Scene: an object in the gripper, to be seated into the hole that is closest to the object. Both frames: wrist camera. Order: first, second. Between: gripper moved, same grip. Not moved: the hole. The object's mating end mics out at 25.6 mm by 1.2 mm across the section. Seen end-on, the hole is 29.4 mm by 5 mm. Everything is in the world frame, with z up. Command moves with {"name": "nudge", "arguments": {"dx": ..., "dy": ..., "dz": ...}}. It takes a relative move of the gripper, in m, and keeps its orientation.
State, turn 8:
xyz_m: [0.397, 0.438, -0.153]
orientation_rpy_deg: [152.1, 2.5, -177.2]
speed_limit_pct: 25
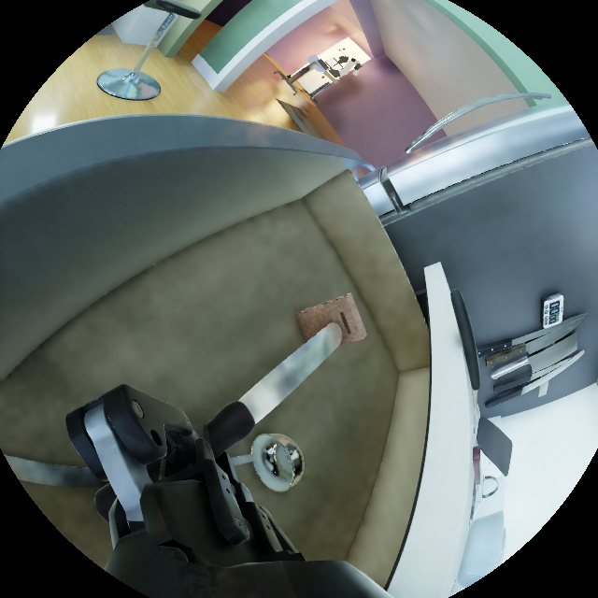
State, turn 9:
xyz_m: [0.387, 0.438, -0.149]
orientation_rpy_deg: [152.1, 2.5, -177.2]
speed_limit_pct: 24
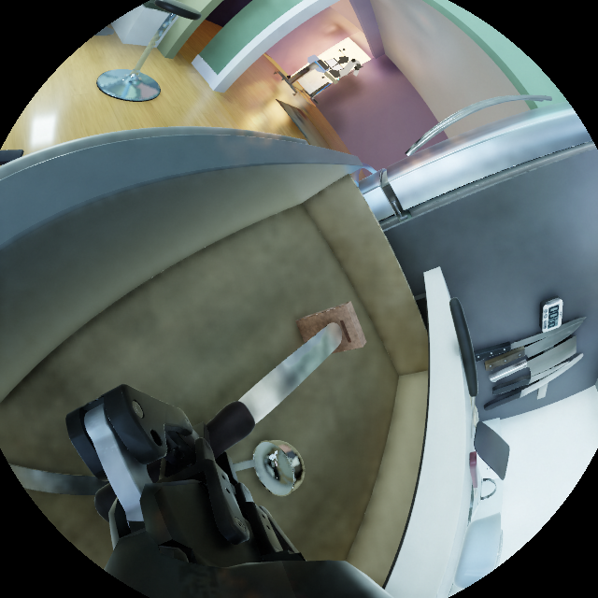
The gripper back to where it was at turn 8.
{"name": "nudge", "arguments": {"dx": 0.010, "dy": 0.000, "dz": -0.004}}
